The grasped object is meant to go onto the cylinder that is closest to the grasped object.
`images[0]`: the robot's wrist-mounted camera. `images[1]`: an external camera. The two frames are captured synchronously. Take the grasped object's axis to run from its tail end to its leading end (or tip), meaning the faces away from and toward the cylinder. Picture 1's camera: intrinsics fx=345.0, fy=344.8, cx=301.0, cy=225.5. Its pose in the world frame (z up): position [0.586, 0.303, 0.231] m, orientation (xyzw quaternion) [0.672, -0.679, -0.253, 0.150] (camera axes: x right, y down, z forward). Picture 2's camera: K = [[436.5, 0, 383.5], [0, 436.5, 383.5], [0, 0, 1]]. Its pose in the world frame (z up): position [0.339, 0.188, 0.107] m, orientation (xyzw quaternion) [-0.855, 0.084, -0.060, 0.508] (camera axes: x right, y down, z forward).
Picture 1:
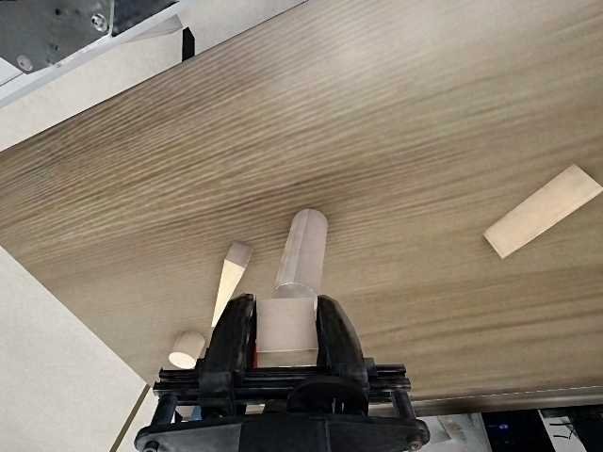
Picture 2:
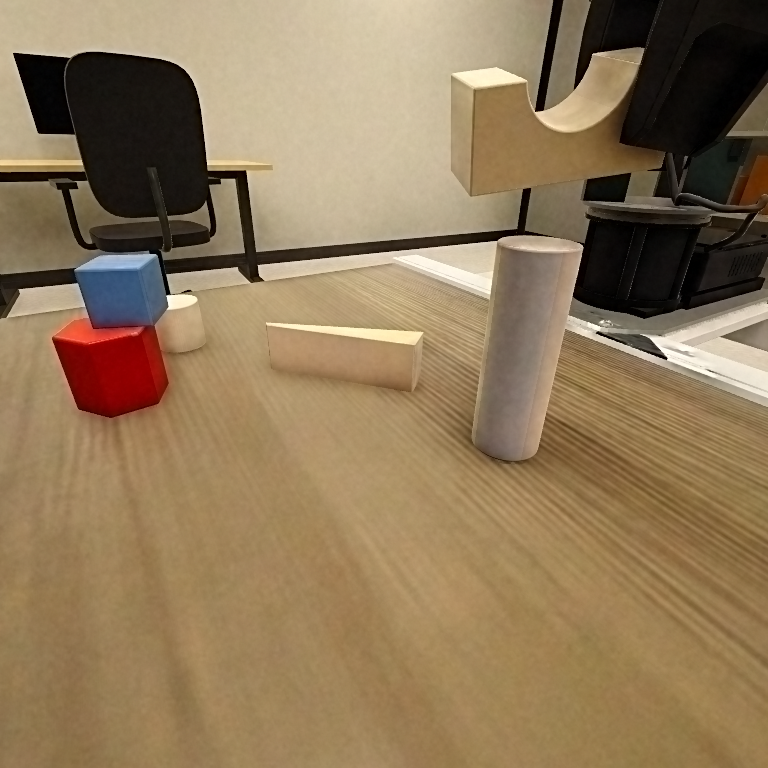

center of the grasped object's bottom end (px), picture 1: [283, 329]
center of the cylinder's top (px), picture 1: [294, 301]
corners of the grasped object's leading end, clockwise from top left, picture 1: [256, 298], [313, 296], [305, 354], [259, 357]
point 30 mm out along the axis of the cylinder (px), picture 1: [286, 340]
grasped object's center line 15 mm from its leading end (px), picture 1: [285, 354]
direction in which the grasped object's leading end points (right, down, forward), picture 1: [-0.08, -0.67, 0.73]
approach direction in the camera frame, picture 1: [0.14, -0.55, 0.83]
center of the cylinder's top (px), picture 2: [539, 241]
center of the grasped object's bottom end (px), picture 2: [548, 169]
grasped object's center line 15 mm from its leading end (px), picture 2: [555, 119]
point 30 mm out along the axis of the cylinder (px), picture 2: [556, 147]
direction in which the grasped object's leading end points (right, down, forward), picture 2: [0.11, 0.74, 0.67]
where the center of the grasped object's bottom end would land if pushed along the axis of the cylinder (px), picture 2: [536, 240]
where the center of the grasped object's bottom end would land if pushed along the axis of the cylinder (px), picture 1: [290, 300]

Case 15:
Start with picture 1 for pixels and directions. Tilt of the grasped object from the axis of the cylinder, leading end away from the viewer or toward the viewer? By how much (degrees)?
toward, 7°

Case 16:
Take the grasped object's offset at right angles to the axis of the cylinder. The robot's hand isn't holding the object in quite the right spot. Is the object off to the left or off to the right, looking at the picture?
It's off to the left.

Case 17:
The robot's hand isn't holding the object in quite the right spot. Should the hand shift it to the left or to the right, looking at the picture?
It should shift it to the right.

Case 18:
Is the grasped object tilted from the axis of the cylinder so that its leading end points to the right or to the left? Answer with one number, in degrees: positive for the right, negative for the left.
-14
